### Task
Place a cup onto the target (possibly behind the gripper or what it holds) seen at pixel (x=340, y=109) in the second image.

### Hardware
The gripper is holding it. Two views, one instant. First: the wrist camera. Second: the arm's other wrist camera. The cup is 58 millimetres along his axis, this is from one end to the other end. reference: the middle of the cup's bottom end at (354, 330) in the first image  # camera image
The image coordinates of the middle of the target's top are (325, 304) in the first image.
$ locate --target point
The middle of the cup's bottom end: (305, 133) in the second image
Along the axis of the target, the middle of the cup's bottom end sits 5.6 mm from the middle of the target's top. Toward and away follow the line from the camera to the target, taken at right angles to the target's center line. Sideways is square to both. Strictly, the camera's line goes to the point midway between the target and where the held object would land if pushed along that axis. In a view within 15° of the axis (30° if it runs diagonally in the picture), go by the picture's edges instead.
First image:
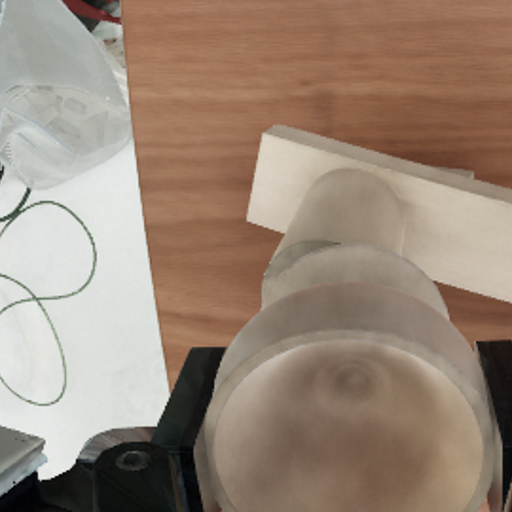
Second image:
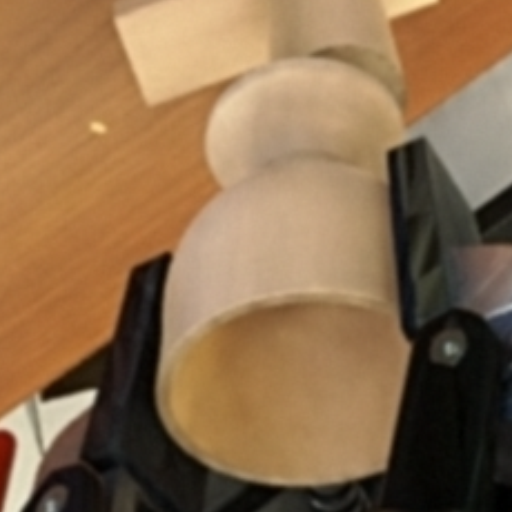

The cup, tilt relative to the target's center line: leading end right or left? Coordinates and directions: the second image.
Right
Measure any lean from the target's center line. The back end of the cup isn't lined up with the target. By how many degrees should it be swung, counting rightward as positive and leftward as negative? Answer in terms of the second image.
+14.0°
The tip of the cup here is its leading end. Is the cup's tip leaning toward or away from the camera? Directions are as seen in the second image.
It's leaning toward the camera.
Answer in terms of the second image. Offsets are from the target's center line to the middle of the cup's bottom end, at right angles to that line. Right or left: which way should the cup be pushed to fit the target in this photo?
It should be pushed to the right.
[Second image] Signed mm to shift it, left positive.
-8.8 mm
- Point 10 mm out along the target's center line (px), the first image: (310, 321)
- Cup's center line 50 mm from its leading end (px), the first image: (348, 438)
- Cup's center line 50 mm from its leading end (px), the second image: (310, 352)
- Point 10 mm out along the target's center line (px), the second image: (351, 133)
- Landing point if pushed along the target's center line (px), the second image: (300, 119)
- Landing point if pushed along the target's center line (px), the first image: (361, 320)
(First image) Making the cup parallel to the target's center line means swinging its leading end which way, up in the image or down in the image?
Up
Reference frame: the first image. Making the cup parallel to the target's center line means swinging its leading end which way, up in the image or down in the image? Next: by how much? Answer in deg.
Up, 4.2°
